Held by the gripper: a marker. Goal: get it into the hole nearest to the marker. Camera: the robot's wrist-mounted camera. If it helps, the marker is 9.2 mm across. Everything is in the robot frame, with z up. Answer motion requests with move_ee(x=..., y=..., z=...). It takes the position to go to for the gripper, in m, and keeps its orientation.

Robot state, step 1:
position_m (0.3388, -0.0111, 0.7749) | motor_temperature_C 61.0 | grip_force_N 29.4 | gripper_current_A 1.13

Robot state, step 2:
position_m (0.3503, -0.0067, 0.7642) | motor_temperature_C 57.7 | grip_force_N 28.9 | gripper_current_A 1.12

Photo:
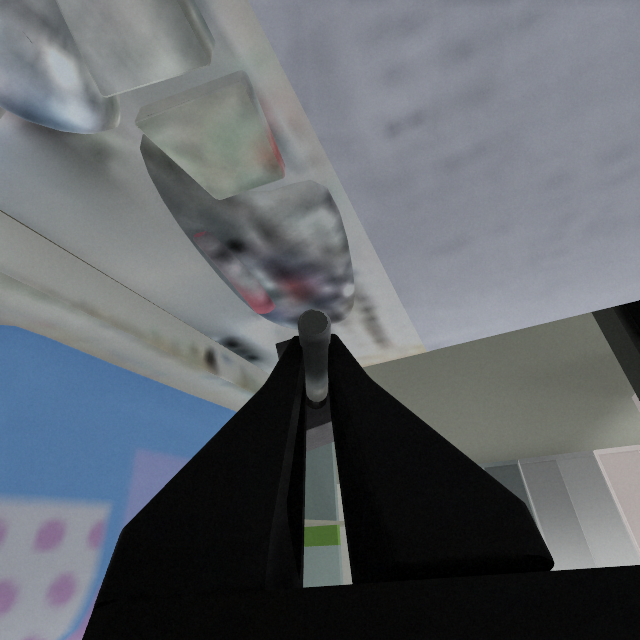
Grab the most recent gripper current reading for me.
1.12 A

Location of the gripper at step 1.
(0.3388, -0.0111, 0.7749)
